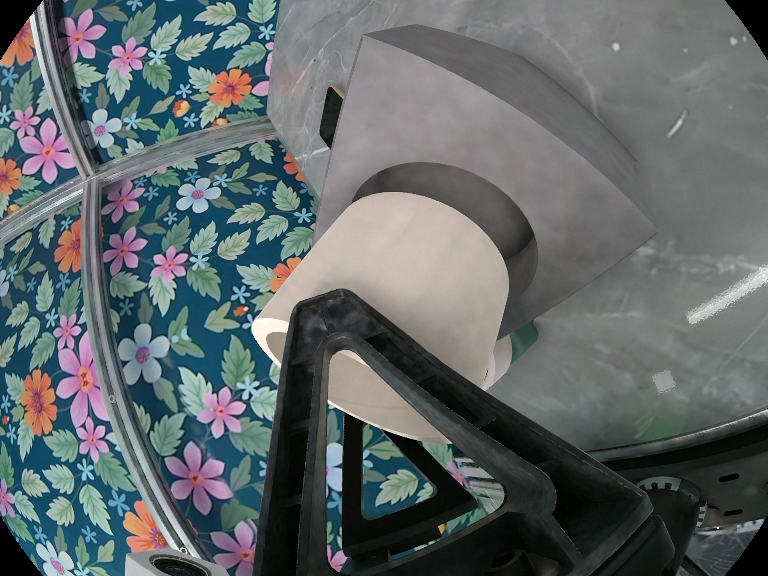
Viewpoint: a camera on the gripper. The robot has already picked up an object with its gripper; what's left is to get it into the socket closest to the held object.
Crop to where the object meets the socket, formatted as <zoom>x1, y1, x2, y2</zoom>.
<zoom>220, 130, 620, 530</zoom>
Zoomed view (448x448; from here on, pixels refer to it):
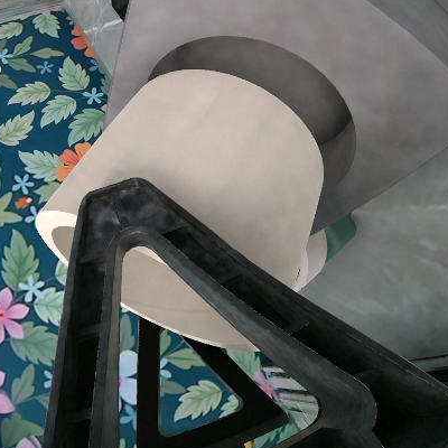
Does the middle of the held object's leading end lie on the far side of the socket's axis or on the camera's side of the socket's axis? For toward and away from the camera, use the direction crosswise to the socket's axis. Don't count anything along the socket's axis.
Far side
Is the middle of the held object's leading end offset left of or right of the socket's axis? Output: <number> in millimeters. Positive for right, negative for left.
-4.8
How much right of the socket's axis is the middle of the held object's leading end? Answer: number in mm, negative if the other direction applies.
-4.8
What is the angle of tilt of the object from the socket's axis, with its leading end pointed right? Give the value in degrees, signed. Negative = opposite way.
2
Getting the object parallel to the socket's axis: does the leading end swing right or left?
Left
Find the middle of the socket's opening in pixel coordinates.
[243, 136]
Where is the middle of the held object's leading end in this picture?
[219, 160]
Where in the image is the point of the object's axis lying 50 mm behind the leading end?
[159, 272]
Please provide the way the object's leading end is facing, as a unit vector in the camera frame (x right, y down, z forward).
[0.43, -0.72, 0.55]
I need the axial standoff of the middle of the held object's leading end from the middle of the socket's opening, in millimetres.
7.3 mm
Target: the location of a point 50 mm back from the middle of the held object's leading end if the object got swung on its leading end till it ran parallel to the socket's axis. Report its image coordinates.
[165, 275]
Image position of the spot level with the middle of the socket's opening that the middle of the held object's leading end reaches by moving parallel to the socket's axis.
[225, 146]
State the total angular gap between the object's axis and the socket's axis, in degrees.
2 degrees
